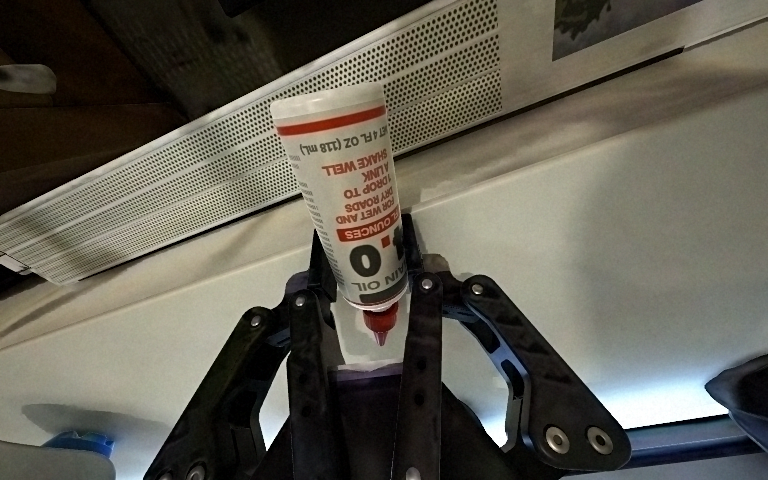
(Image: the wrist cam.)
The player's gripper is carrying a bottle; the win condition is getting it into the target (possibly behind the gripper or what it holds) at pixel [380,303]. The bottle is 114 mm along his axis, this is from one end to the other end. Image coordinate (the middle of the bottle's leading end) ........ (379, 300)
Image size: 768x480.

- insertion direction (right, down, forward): [0.01, 0.84, 0.54]
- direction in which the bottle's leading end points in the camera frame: [0.16, 0.81, 0.56]
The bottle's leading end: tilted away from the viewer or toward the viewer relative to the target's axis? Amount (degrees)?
away, 1.2°
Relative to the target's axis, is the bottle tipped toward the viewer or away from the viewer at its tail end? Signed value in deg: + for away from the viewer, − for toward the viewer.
-1.2
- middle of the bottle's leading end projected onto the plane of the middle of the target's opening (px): (379, 303)
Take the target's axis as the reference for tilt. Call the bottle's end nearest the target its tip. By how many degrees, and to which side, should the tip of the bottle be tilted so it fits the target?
8.9° to the left
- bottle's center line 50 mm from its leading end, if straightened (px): (378, 234)
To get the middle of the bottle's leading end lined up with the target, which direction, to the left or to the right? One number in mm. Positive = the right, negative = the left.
0.2
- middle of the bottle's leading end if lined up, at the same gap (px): (380, 300)
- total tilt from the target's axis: 9.0°
